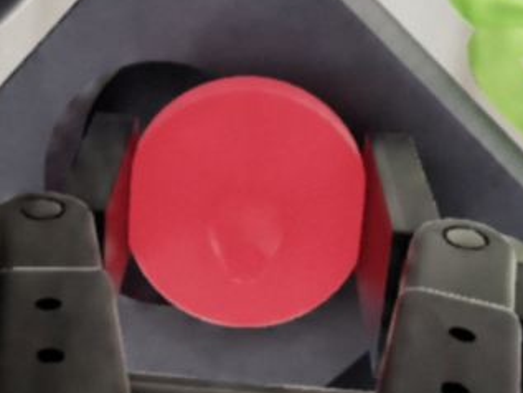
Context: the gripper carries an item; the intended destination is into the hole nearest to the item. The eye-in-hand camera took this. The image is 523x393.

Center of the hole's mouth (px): (163, 186)
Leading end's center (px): (246, 193)
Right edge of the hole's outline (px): (288, 193)
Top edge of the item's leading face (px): (247, 75)
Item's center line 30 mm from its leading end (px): (245, 255)
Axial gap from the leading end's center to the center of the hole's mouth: 3.9 mm
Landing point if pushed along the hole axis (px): (250, 187)

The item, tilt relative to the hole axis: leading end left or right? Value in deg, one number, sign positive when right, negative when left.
-10

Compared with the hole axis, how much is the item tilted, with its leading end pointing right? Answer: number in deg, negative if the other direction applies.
-10

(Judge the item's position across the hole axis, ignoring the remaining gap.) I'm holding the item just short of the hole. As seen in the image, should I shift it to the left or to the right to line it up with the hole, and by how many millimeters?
To the left, 15.2 mm

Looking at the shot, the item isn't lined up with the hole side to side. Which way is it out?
Right
